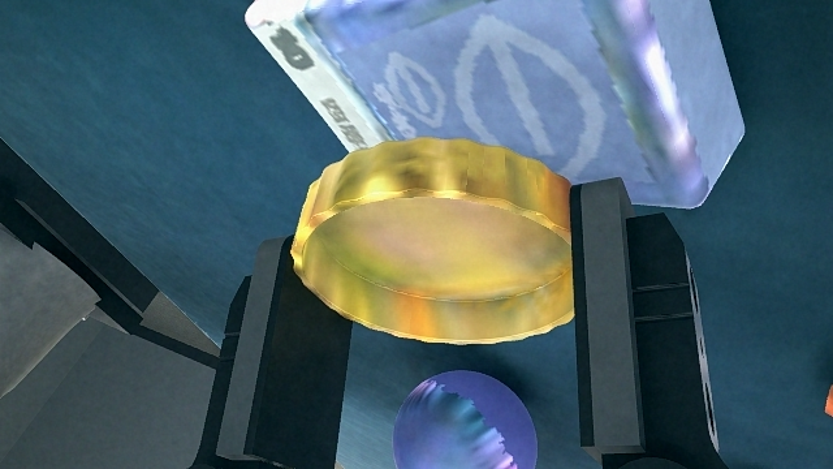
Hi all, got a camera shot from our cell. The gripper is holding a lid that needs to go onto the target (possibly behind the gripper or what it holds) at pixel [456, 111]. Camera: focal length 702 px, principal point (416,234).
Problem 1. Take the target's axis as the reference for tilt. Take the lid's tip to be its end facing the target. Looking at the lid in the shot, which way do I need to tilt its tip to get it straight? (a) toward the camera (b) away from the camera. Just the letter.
a
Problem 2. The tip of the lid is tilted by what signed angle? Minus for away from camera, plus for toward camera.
-8°
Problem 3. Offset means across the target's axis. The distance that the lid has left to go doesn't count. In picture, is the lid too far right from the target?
Yes
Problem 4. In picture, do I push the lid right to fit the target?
No
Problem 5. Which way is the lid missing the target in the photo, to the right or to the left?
It's missing it to the right.
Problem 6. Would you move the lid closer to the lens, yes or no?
Yes
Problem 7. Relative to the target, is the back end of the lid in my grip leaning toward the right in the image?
Yes
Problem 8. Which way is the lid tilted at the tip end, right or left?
Left
